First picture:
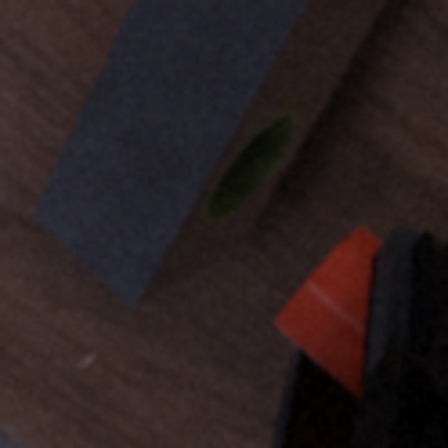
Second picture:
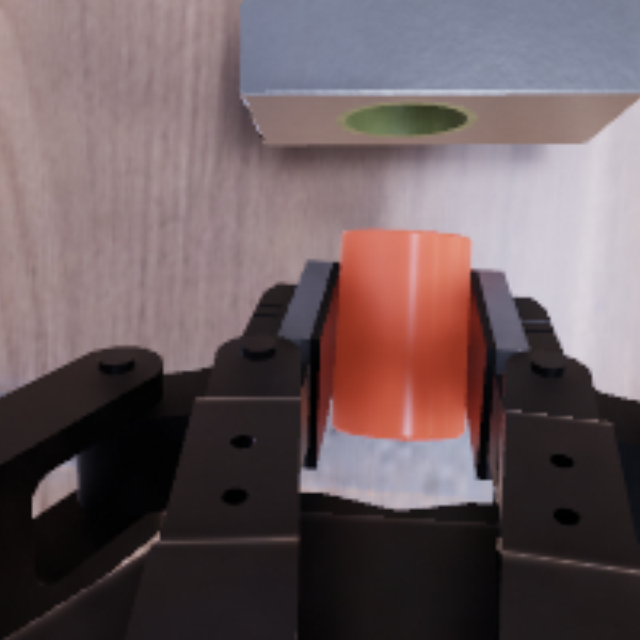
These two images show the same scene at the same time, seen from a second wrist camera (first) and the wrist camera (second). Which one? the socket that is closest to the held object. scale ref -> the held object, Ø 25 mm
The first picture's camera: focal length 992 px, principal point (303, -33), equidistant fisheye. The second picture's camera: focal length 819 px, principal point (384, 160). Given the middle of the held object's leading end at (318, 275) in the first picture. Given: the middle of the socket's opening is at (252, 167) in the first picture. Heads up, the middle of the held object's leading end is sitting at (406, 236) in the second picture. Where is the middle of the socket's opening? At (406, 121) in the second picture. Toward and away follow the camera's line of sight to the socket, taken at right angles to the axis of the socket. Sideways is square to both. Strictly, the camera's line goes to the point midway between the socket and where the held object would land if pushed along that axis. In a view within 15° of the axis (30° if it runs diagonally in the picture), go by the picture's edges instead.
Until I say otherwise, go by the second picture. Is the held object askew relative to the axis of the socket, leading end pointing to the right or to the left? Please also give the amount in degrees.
4° right

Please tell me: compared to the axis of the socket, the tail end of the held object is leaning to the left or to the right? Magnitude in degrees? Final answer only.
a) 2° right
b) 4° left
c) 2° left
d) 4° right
b

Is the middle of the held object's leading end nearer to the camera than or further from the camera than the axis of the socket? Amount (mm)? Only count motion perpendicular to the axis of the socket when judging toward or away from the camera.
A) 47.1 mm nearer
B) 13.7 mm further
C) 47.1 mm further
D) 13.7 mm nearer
D

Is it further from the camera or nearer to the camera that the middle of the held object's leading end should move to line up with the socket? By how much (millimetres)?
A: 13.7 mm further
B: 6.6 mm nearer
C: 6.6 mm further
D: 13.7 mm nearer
A
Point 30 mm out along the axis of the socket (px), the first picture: (365, 259)
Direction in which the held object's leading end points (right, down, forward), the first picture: [-0.74, -0.60, 0.31]
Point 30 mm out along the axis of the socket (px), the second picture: (409, 261)
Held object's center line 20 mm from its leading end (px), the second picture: (402, 342)
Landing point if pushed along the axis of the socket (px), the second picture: (404, 103)
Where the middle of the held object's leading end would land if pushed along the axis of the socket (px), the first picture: (214, 189)
